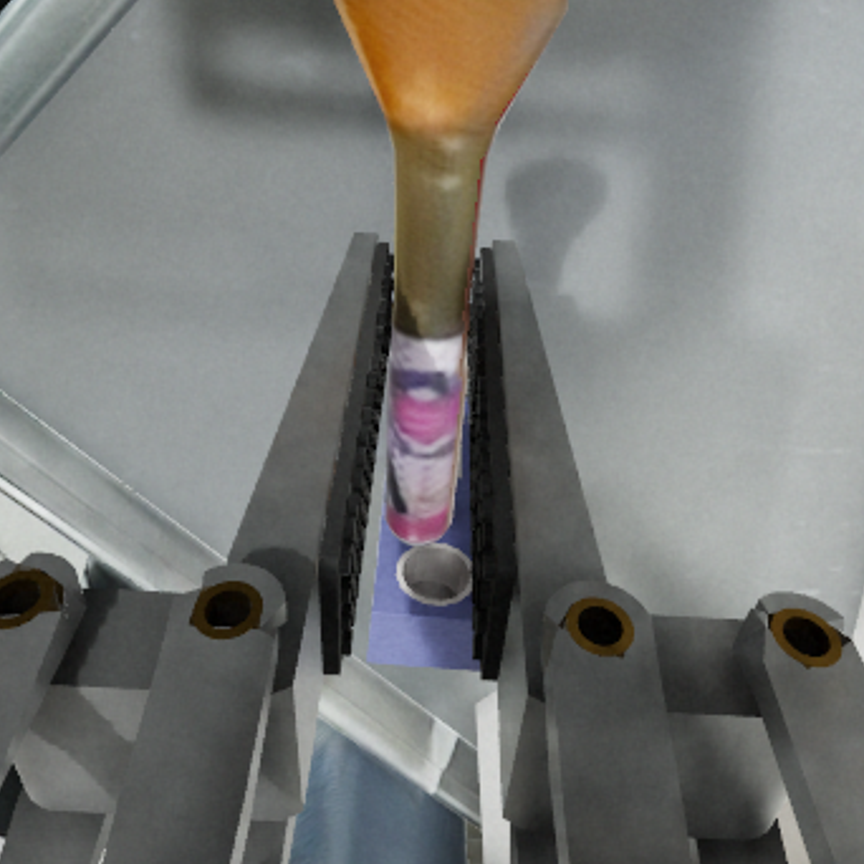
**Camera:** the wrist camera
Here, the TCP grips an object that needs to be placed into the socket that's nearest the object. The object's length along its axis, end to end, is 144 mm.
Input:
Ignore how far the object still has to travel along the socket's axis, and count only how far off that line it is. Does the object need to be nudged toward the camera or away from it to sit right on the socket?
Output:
Away from it
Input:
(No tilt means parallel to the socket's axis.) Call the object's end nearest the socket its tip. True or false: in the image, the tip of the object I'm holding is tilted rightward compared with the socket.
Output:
True
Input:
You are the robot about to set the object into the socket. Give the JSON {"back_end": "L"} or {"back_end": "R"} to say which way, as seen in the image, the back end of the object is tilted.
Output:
{"back_end": "L"}
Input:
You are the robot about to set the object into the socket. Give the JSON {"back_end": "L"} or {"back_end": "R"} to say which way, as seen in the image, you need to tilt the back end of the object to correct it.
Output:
{"back_end": "R"}
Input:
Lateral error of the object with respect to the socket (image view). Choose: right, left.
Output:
Left
